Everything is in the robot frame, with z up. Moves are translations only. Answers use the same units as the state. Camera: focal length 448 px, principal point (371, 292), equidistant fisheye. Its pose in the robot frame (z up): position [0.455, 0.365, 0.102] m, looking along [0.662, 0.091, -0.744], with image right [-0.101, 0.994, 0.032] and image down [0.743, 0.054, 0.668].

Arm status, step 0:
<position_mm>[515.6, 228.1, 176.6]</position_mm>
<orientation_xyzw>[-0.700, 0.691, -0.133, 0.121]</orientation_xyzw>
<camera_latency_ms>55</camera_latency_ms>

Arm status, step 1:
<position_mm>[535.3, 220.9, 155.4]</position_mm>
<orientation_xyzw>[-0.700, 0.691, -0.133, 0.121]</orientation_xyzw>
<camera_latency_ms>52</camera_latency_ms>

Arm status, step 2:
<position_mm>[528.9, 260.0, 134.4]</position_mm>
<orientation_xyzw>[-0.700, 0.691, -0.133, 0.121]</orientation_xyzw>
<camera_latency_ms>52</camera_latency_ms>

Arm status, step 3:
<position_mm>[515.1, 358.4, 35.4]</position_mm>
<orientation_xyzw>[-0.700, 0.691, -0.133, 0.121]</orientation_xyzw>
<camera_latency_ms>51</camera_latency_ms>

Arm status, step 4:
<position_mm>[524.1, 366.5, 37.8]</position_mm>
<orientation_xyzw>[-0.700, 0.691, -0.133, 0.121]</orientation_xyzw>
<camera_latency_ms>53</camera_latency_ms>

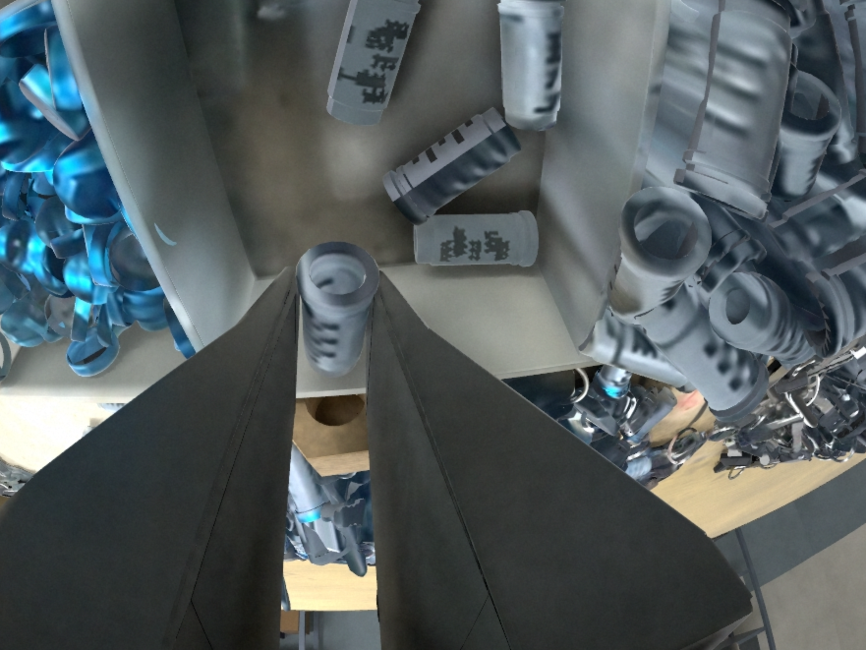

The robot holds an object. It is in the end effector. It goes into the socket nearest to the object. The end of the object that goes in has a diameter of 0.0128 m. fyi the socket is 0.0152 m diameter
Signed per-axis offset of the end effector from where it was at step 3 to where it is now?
[9.0, 8.1, 2.4]
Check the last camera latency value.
53 ms
